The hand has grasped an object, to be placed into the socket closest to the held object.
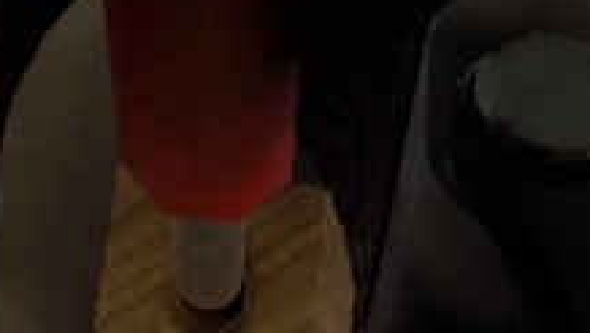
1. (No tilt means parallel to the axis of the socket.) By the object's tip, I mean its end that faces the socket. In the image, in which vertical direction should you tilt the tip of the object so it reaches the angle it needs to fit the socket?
Up
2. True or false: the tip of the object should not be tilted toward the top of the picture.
False
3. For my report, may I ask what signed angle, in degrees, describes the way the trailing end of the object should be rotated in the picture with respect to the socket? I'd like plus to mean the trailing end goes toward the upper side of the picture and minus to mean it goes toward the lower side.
-14°
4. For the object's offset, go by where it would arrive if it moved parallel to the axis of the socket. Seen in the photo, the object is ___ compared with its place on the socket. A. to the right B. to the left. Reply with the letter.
A
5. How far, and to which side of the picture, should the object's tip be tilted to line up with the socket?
13° to the right
